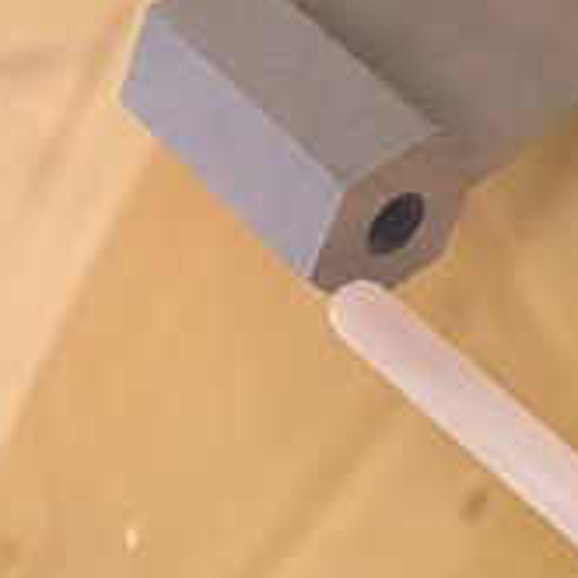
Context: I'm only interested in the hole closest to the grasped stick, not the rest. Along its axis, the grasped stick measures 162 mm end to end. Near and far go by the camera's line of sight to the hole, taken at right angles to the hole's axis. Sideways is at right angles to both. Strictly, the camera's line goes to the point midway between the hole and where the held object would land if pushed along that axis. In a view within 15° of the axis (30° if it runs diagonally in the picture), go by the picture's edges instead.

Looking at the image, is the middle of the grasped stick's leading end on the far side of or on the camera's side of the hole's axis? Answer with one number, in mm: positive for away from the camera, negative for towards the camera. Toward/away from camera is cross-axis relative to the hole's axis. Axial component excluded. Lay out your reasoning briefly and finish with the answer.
Leading end at (340, 293), hole at (396, 224)
Gap along the axis ≈ 4.3 mm
Pushed straight in, it lands at (318, 272)
Its miss has a component of 24.1 px towards the camera
Scale that way ≈ 4.38 px/mm
Offset = 24.1 / 4.38 = 5.5 mm
Final answer: -5.5

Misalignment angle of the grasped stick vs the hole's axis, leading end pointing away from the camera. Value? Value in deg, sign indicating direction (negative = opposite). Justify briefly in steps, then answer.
Leading end at (340, 293)
30 mm back along its center line: (527, 457)
If it were straight, that would be at (508, 455)
The difference has a component of 19.3 px away from the camera
At about 3.48 px/mm, that's 19.3 / 3.48 = 5.5 mm
Its back end leans asin(5.5 / 30) = 11° that way, so its leading end points towards the camera
Final answer: -11
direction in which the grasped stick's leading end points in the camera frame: [-0.73, -0.64, 0.25]
